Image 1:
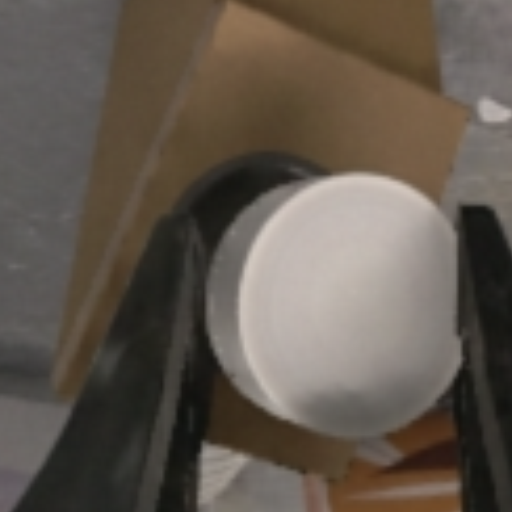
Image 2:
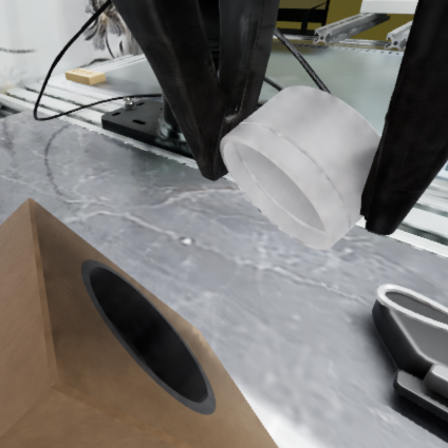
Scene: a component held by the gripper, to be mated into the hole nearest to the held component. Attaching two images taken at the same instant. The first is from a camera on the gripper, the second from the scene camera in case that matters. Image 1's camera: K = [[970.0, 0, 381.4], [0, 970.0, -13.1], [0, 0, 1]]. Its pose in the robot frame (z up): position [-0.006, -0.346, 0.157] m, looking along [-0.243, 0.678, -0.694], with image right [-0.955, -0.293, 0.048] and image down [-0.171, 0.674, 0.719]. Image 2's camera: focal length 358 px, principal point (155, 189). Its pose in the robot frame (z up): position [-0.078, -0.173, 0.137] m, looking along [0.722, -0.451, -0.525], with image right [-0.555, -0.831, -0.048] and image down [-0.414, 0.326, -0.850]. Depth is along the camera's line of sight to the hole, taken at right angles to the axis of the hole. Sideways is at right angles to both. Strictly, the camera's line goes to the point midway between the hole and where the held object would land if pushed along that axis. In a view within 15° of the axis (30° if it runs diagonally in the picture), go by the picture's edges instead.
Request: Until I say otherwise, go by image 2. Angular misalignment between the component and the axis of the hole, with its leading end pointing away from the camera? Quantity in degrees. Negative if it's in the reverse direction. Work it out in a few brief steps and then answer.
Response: If it were straight, the component would be seen about 103° from end-on
It's seen about 108° from end-on
Its rear end leans 108 - 103 = 5° farther from the camera, so its leading end points closer to the camera
Final answer: -5
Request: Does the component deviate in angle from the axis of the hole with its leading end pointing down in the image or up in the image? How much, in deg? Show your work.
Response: Leading end at (269, 194)
10 mm back along its center line: (304, 164)
If it were straight, that would be at (303, 161)
The difference has a component of 2.9 px down in the image
At about 4.85 px/mm, that's 2.9 / 4.85 = 0.6 mm
Its rear end leans asin(0.6 / 10) = 3° that way, so its leading end points up in the image
Final answer: Up, 3 degrees
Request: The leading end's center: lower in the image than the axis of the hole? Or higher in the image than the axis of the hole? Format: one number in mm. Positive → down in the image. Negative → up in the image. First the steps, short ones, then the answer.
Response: Leading end at (269, 194), hole at (148, 327)
Gap along the axis ≈ 37.4 mm
Pushed straight in, it lands at (143, 319)
Its miss has a component of 9.4 px up in the image
Scale that way ≈ 4.97 px/mm
Offset = 9.4 / 4.97 = 1.9 mm
Final answer: -1.9
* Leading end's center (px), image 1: (318, 295)
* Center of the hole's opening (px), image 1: (266, 263)
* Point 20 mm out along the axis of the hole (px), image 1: (298, 279)
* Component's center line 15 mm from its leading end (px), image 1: (357, 300)
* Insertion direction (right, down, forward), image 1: [-0.36, 0.14, 0.92]
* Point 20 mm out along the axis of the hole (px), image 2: (217, 258)
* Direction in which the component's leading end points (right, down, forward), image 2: [-0.76, 0.64, -0.09]
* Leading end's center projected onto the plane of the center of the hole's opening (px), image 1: (253, 262)
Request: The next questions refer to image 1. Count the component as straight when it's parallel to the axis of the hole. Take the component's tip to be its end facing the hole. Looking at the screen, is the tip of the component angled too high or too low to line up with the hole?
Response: Too low
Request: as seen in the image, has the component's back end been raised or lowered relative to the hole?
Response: it's been raised.
